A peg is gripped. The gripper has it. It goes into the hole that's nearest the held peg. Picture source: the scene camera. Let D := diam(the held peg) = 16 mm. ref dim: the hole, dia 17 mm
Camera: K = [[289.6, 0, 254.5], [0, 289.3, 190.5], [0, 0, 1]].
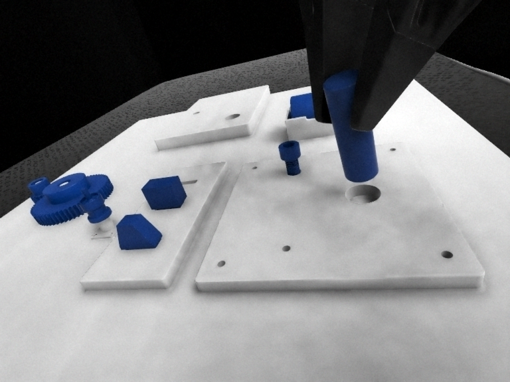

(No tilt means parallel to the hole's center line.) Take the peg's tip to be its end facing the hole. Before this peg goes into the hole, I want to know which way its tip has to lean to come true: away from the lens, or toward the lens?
Toward the lens
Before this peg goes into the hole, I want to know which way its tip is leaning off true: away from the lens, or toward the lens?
Away from the lens
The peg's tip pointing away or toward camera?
away
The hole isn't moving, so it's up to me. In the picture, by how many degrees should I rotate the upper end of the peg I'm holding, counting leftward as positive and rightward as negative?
-6°
